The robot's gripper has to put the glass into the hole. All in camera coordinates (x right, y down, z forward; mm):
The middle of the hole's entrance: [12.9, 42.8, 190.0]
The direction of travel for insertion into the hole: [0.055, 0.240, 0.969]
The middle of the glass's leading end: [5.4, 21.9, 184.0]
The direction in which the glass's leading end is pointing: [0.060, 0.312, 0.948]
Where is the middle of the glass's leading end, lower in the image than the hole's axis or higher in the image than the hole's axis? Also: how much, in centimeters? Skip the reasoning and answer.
1.88 cm higher
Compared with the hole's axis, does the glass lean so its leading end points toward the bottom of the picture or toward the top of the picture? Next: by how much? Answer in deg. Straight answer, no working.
4.3° down
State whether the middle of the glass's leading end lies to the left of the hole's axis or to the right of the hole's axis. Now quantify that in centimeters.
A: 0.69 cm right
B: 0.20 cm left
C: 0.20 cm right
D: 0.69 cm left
D
